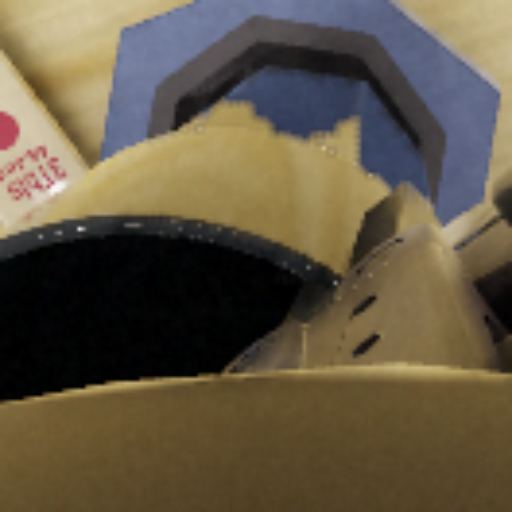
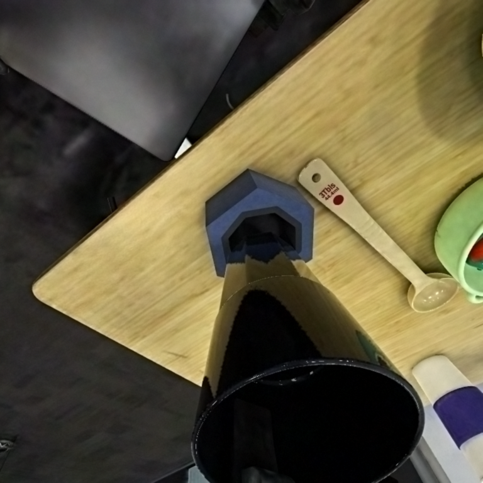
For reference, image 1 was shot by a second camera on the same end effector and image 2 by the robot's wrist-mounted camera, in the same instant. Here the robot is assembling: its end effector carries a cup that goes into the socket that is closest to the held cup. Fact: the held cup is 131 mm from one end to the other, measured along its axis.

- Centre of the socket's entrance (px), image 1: (290, 170)
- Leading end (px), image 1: (300, 184)
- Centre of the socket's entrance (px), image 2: (262, 244)
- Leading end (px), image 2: (261, 262)
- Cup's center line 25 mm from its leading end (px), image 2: (265, 278)
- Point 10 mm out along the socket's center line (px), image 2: (265, 251)
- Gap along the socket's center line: 23.0 mm
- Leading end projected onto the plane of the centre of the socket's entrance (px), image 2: (256, 246)
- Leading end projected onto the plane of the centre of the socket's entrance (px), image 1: (315, 171)
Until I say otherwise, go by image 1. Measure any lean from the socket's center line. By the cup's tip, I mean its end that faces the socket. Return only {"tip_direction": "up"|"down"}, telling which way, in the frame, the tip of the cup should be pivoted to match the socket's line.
{"tip_direction": "down"}
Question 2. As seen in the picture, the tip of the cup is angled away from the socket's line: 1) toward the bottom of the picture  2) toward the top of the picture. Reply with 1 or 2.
2
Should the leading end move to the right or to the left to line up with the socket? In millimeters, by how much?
6.1 mm left
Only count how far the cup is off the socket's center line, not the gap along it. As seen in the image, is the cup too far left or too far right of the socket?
Too far right
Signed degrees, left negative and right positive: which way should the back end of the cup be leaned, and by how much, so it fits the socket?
-2°
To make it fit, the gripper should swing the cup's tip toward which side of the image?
Right
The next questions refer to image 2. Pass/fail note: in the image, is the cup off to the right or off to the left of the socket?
Off to the left
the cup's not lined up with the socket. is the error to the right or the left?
to the left
